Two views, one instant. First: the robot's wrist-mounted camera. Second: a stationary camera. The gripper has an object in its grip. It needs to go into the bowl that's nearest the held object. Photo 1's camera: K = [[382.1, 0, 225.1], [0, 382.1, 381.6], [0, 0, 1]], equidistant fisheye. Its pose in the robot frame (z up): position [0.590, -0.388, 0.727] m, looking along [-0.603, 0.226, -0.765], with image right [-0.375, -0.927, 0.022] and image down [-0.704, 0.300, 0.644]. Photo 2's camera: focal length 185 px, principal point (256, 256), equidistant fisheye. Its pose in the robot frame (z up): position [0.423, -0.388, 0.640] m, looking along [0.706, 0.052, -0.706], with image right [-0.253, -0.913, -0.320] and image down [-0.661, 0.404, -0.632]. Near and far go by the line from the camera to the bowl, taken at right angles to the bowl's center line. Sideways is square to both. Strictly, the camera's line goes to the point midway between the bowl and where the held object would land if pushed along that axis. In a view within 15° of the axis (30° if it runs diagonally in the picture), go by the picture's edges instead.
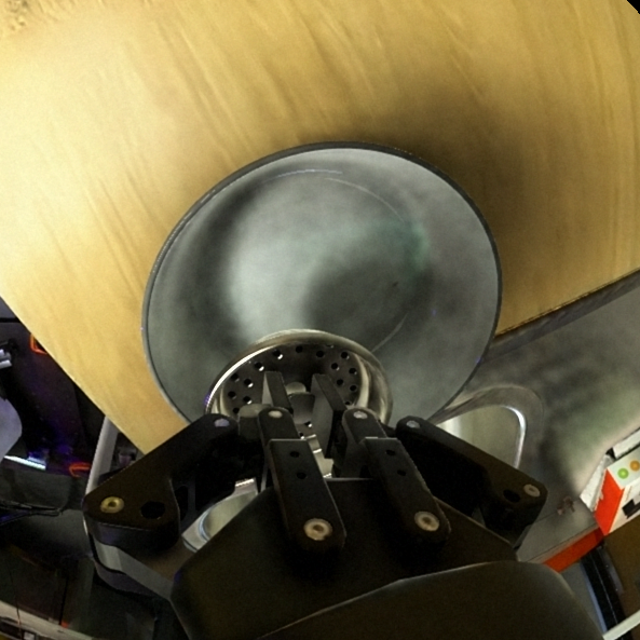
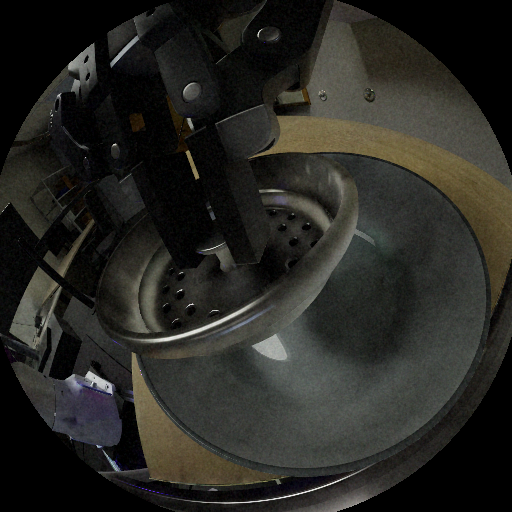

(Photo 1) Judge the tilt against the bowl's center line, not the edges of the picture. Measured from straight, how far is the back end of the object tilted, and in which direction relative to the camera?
5°, toward the camera
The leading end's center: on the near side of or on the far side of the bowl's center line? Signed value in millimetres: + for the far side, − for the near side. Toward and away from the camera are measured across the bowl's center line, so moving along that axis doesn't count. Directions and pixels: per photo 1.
+12.1
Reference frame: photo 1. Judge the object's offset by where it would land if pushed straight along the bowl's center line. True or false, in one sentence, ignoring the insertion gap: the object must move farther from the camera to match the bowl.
False, it must not move farther from the camera.
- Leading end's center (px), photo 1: (293, 390)
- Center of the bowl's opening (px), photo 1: (340, 343)
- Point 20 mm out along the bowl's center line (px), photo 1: (352, 370)
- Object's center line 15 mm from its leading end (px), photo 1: (298, 410)
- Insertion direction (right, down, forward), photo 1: [-0.02, -0.64, 0.76]
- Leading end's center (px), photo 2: (232, 262)
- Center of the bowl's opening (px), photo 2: (292, 224)
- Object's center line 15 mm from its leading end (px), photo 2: (212, 228)
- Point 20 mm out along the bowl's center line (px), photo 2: (281, 184)
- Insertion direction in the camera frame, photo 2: [0.32, 0.63, 0.71]
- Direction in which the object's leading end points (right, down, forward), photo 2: [0.33, 0.70, 0.64]
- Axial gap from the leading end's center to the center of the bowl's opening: 6.5 mm
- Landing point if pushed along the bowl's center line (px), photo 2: (239, 272)
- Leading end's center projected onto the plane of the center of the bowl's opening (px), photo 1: (291, 381)
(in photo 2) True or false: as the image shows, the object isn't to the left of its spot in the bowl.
False
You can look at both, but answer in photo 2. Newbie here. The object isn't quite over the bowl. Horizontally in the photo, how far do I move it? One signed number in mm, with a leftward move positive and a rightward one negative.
-27.0 mm
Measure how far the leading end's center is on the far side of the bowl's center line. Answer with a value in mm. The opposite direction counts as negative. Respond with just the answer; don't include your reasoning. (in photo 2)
-13.6
